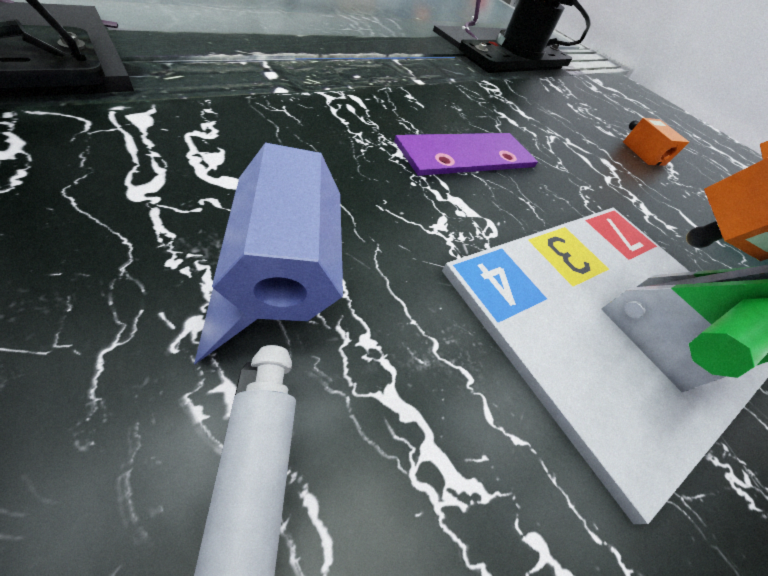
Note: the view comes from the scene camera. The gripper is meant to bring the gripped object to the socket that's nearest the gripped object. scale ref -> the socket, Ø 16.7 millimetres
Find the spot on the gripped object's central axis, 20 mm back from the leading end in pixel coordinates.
(261, 421)

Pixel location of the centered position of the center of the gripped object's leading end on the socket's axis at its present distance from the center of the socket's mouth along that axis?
(275, 347)

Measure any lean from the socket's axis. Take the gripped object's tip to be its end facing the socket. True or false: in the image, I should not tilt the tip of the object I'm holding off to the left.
False

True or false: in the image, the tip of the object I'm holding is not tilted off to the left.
True

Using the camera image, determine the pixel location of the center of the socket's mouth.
(280, 292)

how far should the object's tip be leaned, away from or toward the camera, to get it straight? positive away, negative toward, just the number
+3°

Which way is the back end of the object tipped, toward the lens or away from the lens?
Away from the lens

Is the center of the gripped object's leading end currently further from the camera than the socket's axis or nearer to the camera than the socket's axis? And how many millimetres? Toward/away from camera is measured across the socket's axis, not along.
2 mm further

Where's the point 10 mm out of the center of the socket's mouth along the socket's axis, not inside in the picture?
(277, 319)

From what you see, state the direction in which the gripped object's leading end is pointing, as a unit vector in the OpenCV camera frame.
[-0.02, -0.83, 0.55]

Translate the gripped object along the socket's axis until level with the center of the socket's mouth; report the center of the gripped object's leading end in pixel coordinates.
(279, 296)

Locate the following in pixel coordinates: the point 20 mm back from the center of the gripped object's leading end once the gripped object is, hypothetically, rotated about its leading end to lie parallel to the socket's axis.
(267, 420)

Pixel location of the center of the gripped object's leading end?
(274, 350)
